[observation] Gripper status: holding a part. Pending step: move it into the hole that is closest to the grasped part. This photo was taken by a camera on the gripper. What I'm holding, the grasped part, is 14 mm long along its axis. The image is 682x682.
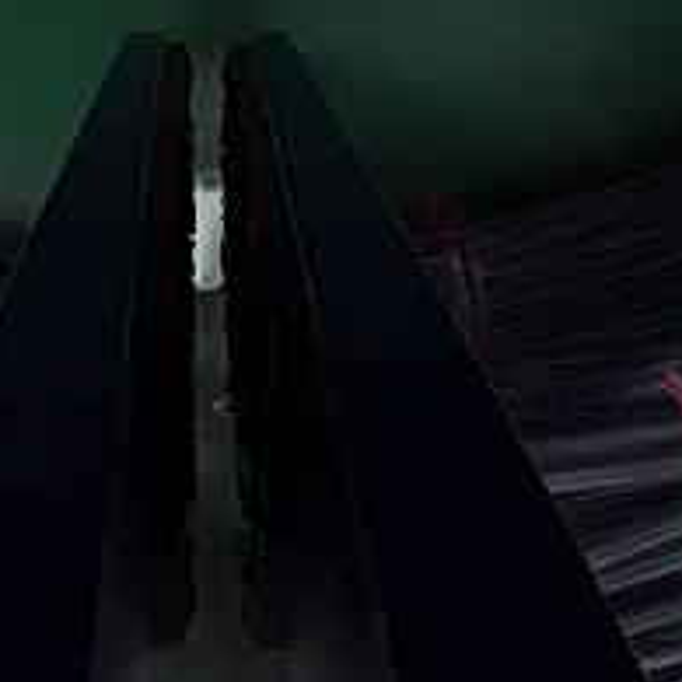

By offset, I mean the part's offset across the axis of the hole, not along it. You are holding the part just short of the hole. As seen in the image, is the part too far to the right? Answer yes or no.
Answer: No

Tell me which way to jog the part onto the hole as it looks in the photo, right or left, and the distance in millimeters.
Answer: Right, 3.7 millimeters

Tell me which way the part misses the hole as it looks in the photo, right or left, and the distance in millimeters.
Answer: Left, 3.7 millimeters

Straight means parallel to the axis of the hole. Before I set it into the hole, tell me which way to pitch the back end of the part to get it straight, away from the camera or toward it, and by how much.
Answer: Toward the camera by 6°

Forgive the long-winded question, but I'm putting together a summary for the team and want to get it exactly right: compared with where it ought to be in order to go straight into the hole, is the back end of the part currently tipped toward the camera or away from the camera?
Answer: Away

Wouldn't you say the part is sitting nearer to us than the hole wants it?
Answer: No
